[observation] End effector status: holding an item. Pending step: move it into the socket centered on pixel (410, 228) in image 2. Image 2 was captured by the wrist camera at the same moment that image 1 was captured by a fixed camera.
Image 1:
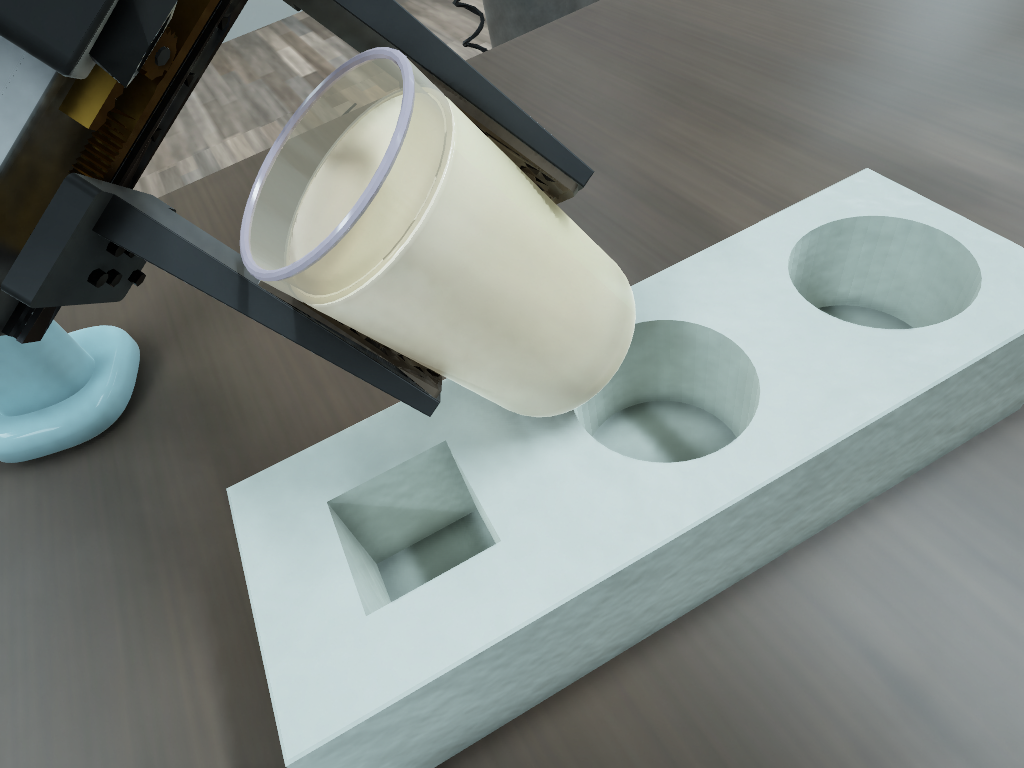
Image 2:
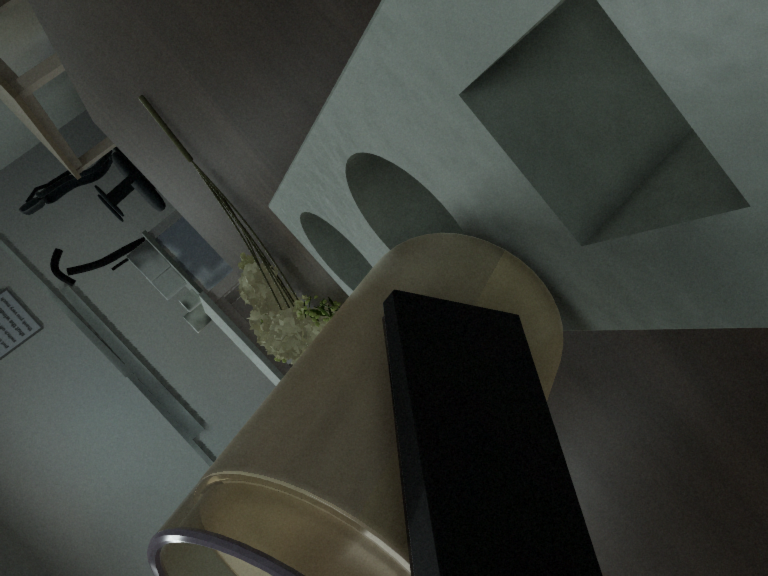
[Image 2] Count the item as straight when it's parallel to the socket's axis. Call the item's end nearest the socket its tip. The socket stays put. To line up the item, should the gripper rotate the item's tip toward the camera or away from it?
Rotate the tip 29° toward the camera.

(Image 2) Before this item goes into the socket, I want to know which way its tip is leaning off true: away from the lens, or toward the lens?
Away from the lens

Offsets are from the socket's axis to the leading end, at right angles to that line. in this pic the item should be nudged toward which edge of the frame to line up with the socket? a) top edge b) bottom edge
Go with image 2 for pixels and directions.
a

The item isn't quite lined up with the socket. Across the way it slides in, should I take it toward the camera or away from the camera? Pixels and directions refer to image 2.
away

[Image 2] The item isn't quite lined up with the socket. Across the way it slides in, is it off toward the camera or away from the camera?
toward
